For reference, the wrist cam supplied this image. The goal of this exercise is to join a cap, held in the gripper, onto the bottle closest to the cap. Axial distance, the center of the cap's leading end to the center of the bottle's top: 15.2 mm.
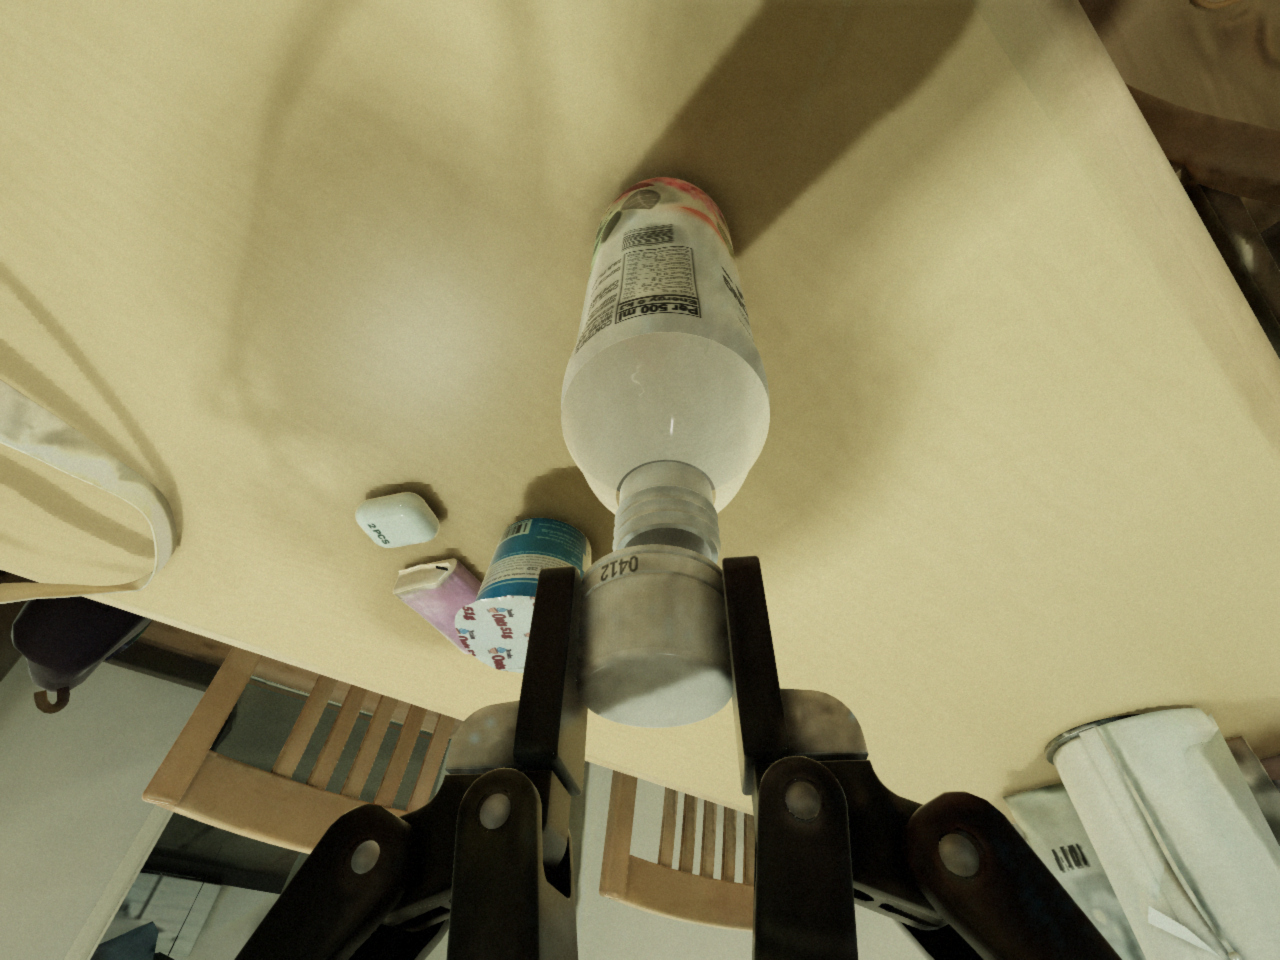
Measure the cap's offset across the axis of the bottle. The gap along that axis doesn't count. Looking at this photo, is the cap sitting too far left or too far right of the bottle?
It's sitting too far left.
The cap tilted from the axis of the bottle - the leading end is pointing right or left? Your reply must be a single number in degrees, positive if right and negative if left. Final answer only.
0
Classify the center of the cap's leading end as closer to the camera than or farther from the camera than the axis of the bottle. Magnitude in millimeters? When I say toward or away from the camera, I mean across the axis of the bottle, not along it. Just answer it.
6.8 mm closer
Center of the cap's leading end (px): (654, 592)
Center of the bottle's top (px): (666, 557)
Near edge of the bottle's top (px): (666, 522)
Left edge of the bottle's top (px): (614, 557)
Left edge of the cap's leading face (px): (579, 592)
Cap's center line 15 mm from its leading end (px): (654, 655)
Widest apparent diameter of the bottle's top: 103 px
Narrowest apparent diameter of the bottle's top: 65 px
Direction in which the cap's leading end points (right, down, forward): [0.02, -0.68, 0.73]
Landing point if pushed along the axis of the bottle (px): (654, 539)
